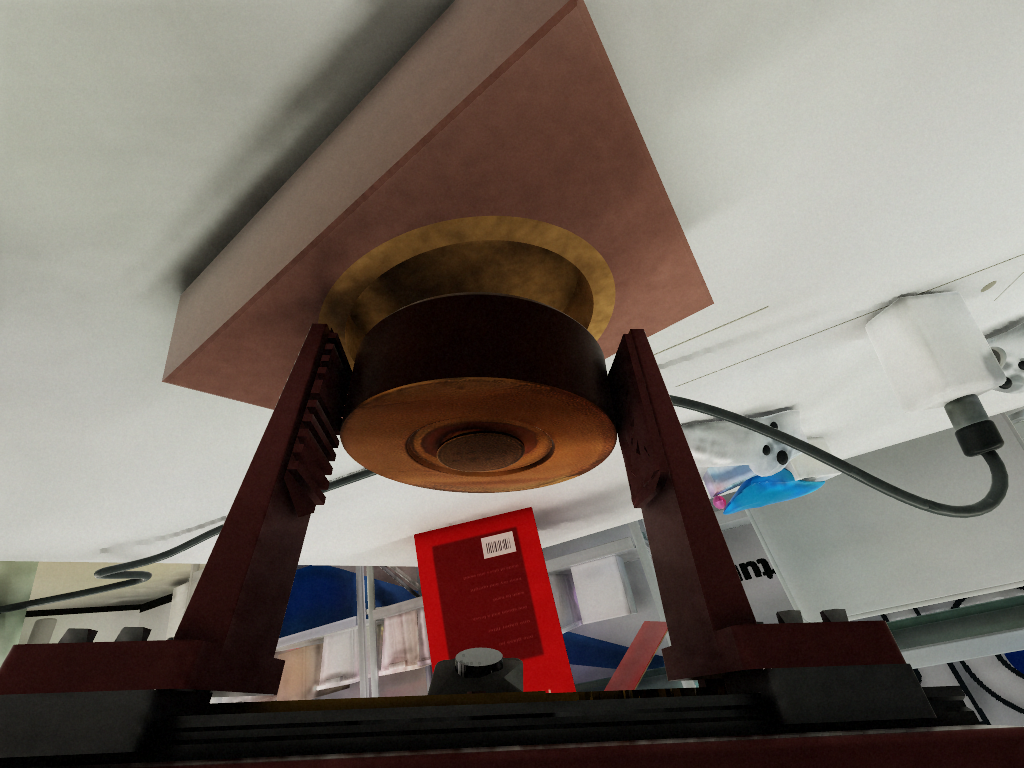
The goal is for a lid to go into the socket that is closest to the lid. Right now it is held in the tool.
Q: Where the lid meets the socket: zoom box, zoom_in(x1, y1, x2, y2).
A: zoom_in(230, 30, 710, 510)
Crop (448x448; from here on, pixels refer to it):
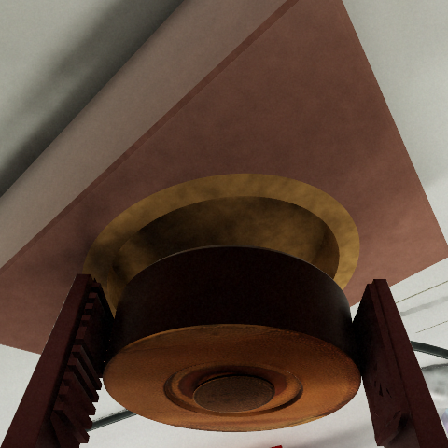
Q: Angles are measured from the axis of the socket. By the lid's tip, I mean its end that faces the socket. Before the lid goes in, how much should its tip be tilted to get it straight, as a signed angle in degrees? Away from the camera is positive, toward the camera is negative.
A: -3.4°
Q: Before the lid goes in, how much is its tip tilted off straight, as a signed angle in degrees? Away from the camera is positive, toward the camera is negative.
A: +3.4°
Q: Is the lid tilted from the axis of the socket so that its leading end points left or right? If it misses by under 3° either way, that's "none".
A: Right
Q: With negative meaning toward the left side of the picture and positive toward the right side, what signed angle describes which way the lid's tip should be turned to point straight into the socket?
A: -10.8°
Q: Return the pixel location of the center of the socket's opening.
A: (229, 286)
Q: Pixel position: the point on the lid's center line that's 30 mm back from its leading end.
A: (234, 397)
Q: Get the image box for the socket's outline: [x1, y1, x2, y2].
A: [108, 196, 338, 343]
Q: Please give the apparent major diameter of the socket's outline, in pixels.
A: 235 px
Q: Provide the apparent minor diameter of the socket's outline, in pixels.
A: 142 px
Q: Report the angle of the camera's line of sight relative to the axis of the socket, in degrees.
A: 54.2°
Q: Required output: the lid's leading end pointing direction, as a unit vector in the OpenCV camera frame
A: [-0.02, -0.85, 0.53]
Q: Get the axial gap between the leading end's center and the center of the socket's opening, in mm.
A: 14.9 mm
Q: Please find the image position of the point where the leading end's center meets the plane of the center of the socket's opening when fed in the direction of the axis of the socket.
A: (228, 286)
